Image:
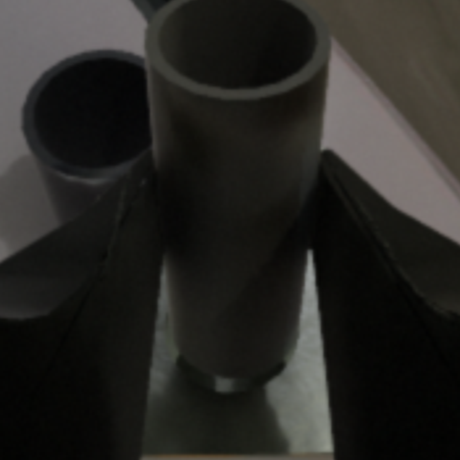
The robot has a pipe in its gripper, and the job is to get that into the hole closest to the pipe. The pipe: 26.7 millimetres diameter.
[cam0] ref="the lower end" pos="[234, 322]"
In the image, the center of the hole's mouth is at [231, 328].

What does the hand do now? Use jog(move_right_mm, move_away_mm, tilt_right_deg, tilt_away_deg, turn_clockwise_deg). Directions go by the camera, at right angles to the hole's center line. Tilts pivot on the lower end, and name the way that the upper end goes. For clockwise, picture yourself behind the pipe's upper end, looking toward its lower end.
jog(-0.6, 1.6, 0, -11, 0)
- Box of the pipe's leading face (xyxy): [170, 271, 298, 378]
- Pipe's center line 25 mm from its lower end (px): [235, 251]
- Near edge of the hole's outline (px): [229, 392]
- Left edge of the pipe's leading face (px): [170, 321]
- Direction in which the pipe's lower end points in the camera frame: [0.04, 0.75, 0.66]
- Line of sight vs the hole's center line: 21°
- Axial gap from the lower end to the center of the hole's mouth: 7.5 mm
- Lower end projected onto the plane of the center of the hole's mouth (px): [234, 335]
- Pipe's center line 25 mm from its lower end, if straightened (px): [236, 274]
